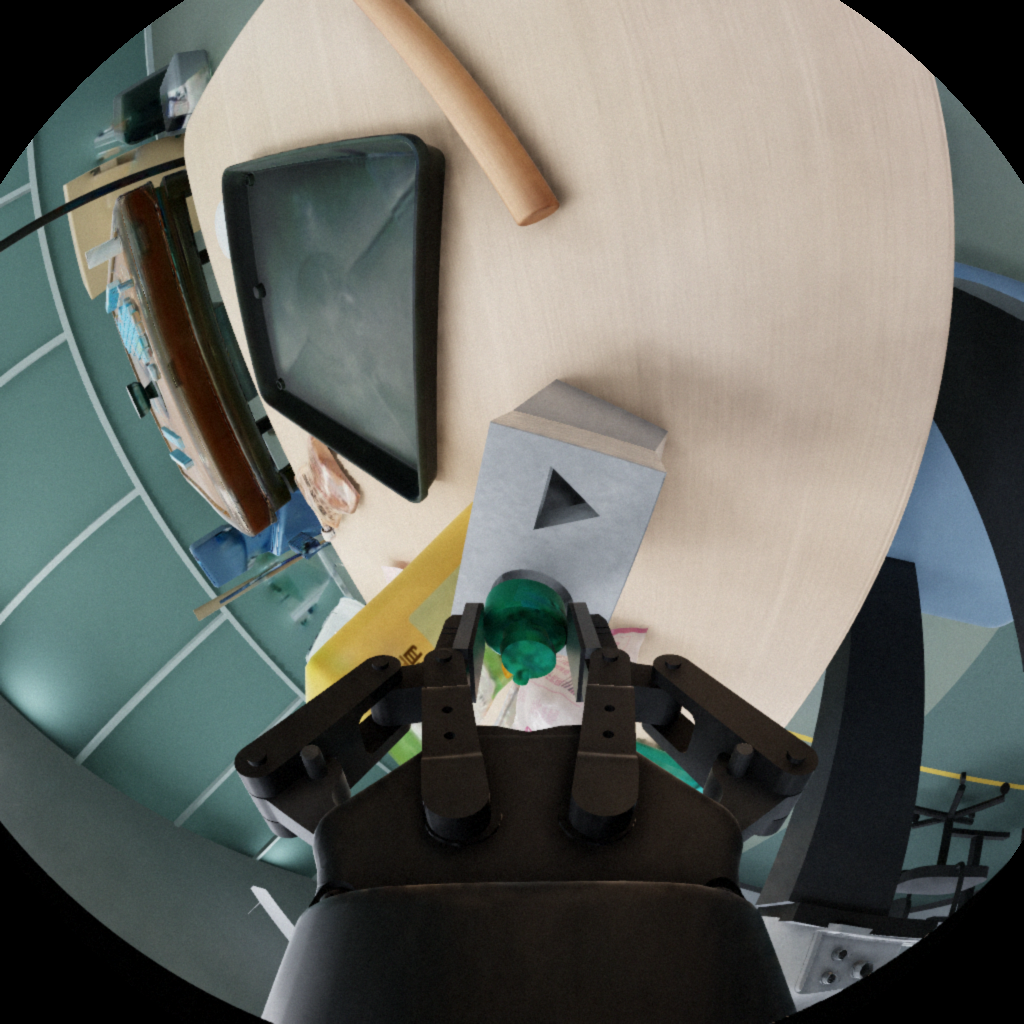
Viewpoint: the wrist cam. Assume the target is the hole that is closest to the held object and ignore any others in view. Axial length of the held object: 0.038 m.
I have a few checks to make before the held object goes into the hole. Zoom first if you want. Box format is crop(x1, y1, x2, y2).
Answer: crop(430, 470, 630, 670)
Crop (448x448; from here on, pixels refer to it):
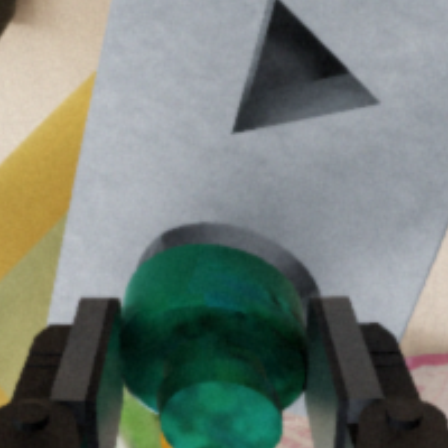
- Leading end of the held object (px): [213, 311]
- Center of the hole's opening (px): [228, 296]
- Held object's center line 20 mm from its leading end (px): [217, 369]
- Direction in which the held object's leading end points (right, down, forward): [-0.01, -0.31, 0.95]
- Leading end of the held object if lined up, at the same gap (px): [215, 333]
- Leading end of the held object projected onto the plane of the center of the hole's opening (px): [226, 275]
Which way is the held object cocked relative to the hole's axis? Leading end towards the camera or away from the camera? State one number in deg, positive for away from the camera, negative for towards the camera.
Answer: 5.5
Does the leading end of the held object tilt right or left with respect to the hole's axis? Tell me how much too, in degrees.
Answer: 11.8° left
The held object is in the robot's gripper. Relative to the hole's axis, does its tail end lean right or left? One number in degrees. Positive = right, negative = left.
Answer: 11.8
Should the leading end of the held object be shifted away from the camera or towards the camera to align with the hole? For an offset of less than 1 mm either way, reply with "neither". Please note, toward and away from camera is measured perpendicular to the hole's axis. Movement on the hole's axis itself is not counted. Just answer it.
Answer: Away
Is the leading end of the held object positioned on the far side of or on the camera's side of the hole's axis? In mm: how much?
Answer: 4.8 mm to the camera's side
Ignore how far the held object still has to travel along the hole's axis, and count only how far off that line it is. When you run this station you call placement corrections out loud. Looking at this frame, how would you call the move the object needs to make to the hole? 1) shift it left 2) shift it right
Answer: 2
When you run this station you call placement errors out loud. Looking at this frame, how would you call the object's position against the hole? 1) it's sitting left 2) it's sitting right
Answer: 1
